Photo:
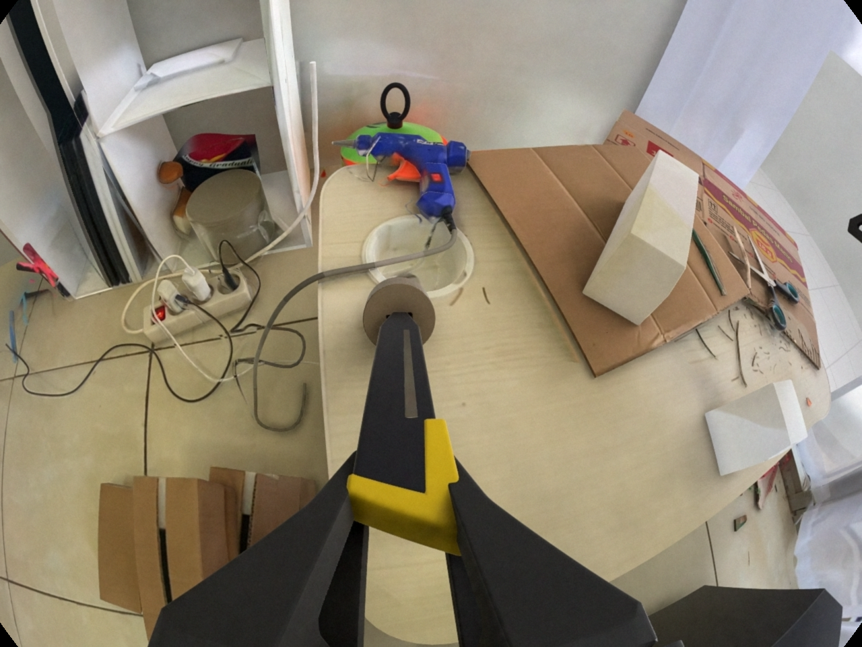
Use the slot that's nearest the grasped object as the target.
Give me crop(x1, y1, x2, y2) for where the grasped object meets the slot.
crop(350, 270, 450, 370)
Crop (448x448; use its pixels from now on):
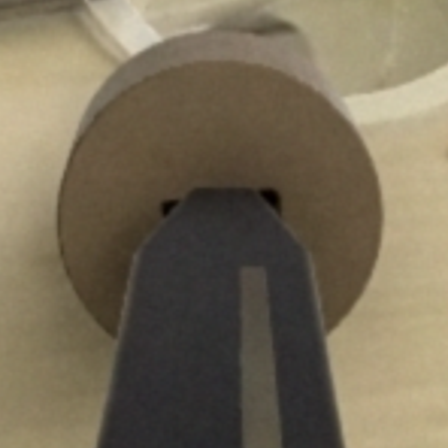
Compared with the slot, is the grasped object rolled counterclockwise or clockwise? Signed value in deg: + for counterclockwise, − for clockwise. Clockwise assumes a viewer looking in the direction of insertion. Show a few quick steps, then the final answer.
Across its leading end, its midline runs from [187, 196] to [259, 197]
Matched to the slot, that would run from [187, 201] to [259, 193]
So it's rolled about 7° clockwise
Answer: -7
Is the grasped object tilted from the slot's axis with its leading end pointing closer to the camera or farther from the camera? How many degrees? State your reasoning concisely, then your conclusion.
If it were straight, the grasped object would be seen about 15° from end-on
It's seen about 21° from end-on
Its rear end leans 21 - 15 = 6° farther from the camera, so its leading end points closer to the camera
Answer: Closer, 6 degrees
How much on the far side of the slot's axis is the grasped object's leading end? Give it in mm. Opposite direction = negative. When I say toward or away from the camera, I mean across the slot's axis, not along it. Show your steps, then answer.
Leading end at [223, 197], slot at [220, 223]
Gap along the axis ≈ 1.4 mm
Pushed straight in, it lands at [223, 194]
Its miss has a component of 28.7 px closer to the camera
Scale that way ≈ 8.0 px/mm
Offset = 28.7 / 8.0 = 3.6 mm
Answer: -3.6
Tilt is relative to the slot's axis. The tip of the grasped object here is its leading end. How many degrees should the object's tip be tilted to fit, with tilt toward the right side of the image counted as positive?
-2°
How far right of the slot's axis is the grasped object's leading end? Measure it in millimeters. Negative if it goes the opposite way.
0.6
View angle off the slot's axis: 16 degrees
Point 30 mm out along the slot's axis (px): [226, 301]
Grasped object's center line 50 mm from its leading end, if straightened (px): [235, 337]
